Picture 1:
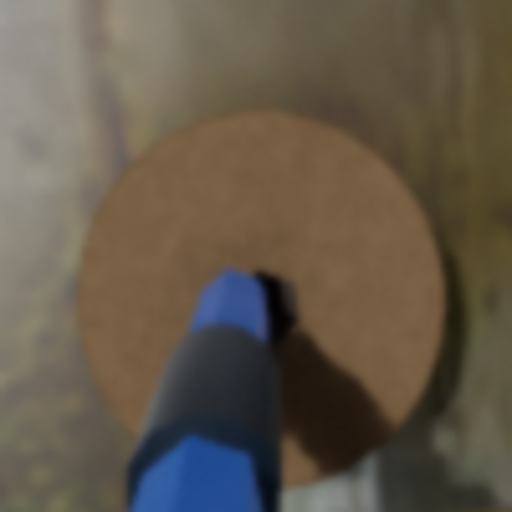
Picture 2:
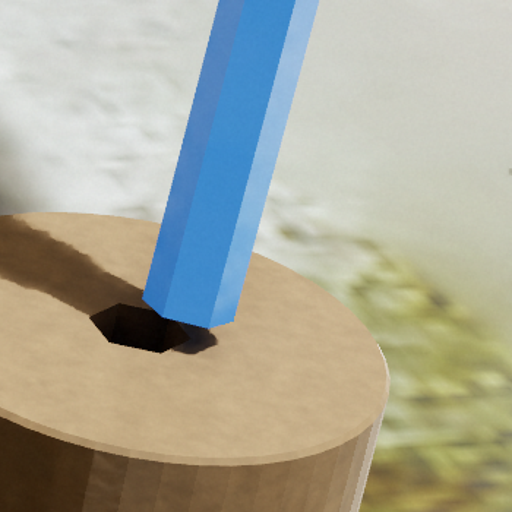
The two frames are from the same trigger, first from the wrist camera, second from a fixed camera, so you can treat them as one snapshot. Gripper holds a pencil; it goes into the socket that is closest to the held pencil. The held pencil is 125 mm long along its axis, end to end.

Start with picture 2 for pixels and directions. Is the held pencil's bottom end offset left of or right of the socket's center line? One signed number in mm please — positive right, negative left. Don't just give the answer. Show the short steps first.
Leading end at (187, 310), socket at (139, 328)
Gap along the axis ≈ 2.8 mm
Pushed straight in, it lands at (182, 334)
Its miss has a component of 42.8 px right
Scale that way ≈ 9.97 px/mm
Offset = 42.8 / 9.97 = 4.3 mm
Answer: 4.3
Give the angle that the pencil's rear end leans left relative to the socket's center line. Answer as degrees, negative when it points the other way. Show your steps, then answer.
Leading end at (187, 310)
30 mm back along its center line: (262, 24)
If it were straight, that would be at (249, 35)
The difference has a component of 10.9 px right
At about 10.4 px/mm, that's 10.9 / 10.4 = 1.0 mm
Its rear end leans asin(1.0 / 30) = 2° that way, so its leading end points left
Answer: -2
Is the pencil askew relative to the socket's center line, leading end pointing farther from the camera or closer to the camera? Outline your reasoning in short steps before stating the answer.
If it were straight, the pencil would be seen about 64° from end-on
It's seen about 72° from end-on
Its rear end leans 72 - 64 = 8° farther from the camera, so its leading end points closer to the camera
Answer: Closer
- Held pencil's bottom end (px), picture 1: (234, 303)
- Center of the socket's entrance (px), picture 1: (264, 309)
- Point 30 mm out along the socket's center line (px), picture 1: (283, 324)
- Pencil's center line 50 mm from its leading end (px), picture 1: (220, 393)
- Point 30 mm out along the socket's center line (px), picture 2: (199, 54)
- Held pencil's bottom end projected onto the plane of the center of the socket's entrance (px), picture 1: (233, 302)
